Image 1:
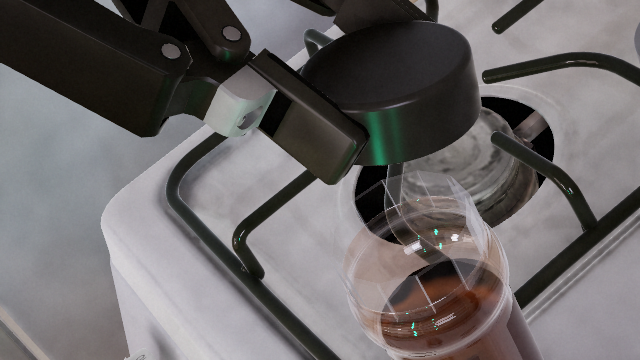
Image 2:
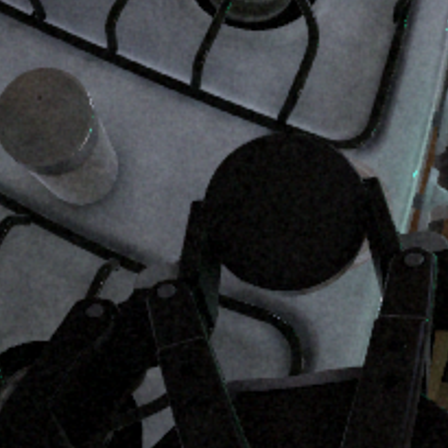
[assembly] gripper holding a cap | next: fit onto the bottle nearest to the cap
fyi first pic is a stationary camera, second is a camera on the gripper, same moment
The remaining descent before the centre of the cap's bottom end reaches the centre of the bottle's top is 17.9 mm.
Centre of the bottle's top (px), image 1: (397, 226)
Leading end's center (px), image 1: (395, 117)
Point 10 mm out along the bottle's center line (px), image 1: (385, 202)
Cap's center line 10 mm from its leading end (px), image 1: (388, 87)
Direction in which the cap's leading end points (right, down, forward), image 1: [0.22, 0.81, 0.54]
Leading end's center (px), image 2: (288, 221)
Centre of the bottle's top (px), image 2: (346, 204)
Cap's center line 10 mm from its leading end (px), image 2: (286, 214)
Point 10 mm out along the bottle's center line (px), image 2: (354, 199)
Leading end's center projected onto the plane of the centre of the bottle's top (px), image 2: (280, 228)
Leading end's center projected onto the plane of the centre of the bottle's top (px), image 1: (416, 160)

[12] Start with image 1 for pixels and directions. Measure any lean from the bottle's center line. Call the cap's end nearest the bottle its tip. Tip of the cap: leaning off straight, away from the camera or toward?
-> Toward

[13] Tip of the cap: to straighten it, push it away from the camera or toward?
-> Away

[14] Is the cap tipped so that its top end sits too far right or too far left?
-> right

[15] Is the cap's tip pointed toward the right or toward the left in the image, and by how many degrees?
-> Toward the left, 12°

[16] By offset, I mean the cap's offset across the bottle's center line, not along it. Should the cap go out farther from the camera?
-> No
